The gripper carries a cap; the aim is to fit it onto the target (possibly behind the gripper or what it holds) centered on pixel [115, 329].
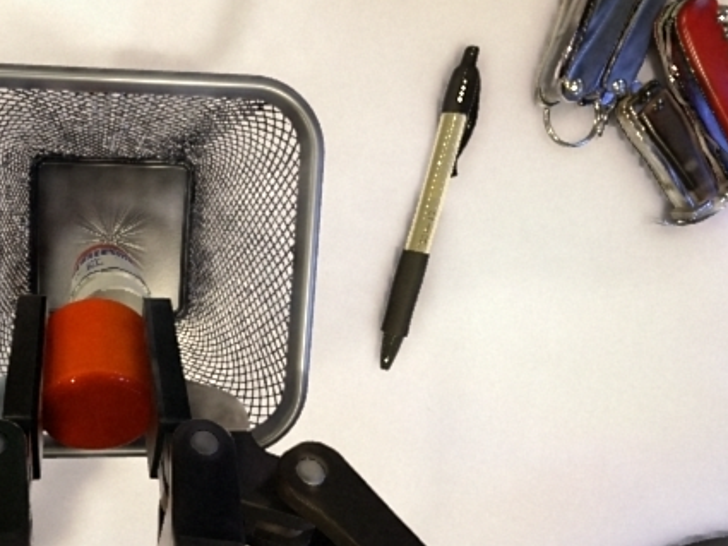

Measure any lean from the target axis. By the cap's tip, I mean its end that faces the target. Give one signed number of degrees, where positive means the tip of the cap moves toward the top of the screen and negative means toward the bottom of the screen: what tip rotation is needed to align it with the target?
-29
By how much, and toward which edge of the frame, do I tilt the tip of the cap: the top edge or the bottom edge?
29° toward the bottom edge
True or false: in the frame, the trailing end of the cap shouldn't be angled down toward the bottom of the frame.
True
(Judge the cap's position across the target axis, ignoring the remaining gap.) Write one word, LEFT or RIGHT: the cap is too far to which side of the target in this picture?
LEFT
